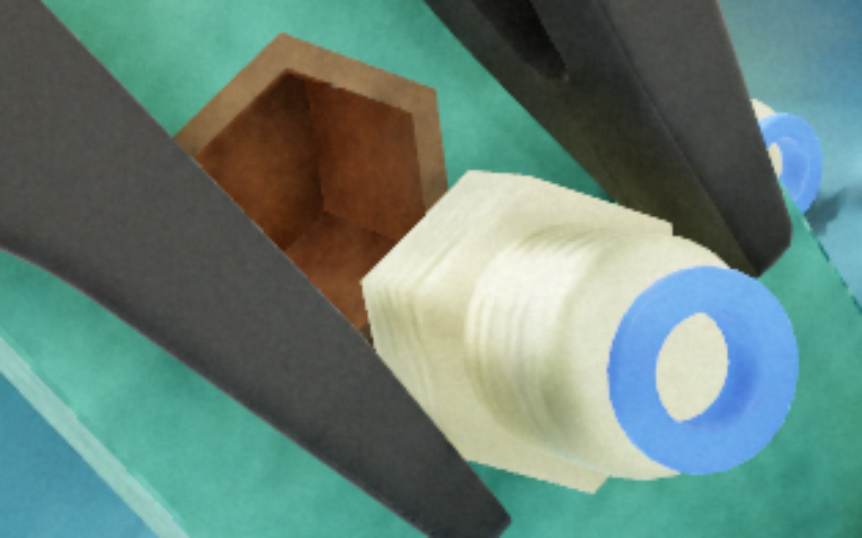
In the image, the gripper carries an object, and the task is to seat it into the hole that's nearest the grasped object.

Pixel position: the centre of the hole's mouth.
[308, 216]
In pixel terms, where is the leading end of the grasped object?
[496, 321]
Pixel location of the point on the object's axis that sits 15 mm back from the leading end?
[611, 348]
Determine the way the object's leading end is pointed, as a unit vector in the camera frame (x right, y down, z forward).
[-0.41, -0.11, 0.90]
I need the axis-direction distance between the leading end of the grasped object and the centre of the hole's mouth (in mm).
19.6 mm
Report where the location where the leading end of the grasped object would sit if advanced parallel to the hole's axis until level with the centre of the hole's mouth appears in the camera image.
[341, 252]
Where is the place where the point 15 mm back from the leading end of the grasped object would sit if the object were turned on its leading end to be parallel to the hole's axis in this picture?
[641, 386]
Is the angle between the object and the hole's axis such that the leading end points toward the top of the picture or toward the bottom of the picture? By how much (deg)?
Down, 5°
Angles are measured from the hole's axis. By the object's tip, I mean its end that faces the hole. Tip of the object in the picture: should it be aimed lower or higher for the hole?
higher
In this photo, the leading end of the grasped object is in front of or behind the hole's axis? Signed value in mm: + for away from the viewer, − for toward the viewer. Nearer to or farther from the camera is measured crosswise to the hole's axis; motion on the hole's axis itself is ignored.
3.4
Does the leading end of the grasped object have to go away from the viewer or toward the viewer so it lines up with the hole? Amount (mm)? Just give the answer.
Toward, 3.4 mm
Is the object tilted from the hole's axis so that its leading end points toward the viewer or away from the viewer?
Away
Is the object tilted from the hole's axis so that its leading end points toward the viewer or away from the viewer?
Away
